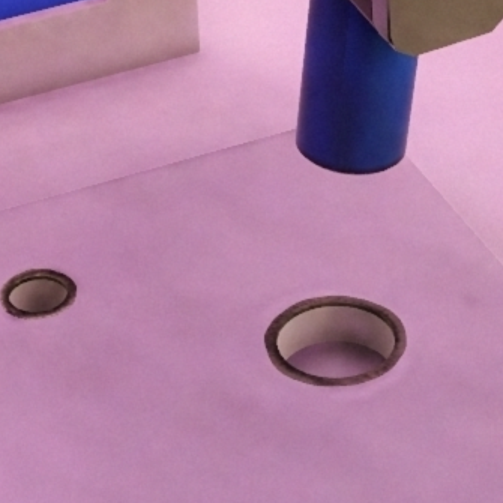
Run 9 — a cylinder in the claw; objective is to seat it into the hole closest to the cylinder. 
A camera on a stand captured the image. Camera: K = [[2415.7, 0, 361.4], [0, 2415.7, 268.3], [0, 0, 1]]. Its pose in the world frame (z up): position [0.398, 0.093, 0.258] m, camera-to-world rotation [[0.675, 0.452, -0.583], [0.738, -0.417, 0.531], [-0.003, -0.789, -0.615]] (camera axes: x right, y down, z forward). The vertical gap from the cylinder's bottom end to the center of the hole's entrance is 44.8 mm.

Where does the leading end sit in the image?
(350, 146)
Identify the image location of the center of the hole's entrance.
(335, 339)
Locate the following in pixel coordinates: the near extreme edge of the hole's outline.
(336, 378)
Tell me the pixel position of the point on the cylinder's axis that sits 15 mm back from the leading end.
(361, 55)
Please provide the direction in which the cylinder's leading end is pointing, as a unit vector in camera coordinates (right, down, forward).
[-0.10, 0.82, 0.56]
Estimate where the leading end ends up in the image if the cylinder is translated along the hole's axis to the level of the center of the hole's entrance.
(352, 385)
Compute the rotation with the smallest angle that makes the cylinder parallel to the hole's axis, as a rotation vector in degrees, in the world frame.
[7, -1, 0]
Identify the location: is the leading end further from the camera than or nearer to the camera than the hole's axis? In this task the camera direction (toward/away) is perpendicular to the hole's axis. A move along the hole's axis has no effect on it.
Nearer
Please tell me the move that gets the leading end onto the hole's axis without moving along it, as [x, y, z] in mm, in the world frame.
[-10.0, 5.6, 0.0]
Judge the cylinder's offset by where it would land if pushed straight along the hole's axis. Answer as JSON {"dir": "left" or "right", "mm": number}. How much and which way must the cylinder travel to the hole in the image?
{"dir": "left", "mm": 2.5}
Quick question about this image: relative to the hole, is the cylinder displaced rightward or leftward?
It's displaced rightward.
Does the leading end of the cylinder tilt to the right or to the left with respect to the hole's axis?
Left
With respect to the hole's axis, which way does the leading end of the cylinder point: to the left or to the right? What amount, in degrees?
6 degrees left
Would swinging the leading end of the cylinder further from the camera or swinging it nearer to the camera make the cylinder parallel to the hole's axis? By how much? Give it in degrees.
4 degrees further
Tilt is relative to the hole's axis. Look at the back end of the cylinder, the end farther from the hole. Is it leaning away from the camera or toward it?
Away
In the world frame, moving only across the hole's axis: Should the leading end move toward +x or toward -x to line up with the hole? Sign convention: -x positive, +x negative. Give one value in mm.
10.0
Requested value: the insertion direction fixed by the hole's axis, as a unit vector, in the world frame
[0.00, 0.00, -1.00]
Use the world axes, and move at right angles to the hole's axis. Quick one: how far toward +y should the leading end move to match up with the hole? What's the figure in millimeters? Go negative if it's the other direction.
5.6
